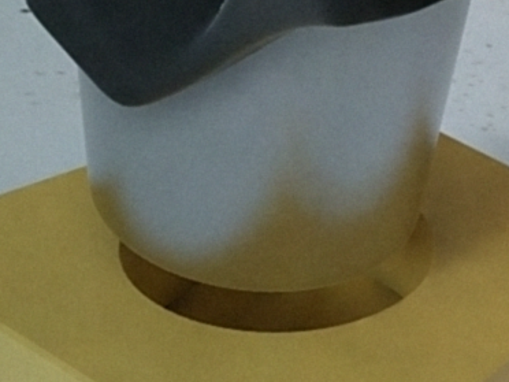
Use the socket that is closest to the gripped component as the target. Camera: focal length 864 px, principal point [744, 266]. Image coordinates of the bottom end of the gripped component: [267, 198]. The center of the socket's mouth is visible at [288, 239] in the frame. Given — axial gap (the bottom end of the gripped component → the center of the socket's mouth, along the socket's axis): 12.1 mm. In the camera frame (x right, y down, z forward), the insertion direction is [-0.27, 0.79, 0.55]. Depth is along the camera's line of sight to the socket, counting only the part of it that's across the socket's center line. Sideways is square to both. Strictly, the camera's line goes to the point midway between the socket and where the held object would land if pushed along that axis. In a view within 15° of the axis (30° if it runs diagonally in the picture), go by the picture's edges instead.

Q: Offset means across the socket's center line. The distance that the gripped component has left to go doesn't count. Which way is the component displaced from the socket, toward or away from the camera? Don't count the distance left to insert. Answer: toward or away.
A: toward
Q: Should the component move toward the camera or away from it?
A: away
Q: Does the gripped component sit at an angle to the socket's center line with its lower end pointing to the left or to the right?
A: Left
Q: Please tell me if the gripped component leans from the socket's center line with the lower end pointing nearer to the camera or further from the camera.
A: Further
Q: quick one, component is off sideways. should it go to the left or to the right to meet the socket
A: to the right
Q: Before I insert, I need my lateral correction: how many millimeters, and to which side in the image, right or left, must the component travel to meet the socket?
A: 3.9 mm, right
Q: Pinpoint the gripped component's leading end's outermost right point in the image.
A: [412, 207]
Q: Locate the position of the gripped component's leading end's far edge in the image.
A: [266, 118]
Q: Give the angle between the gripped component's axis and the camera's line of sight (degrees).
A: 50
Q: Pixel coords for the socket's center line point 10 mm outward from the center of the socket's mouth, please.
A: [287, 203]
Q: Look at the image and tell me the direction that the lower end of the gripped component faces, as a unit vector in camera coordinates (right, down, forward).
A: [-0.38, 0.72, 0.58]
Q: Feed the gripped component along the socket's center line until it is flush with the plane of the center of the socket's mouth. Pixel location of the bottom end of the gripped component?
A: [269, 242]
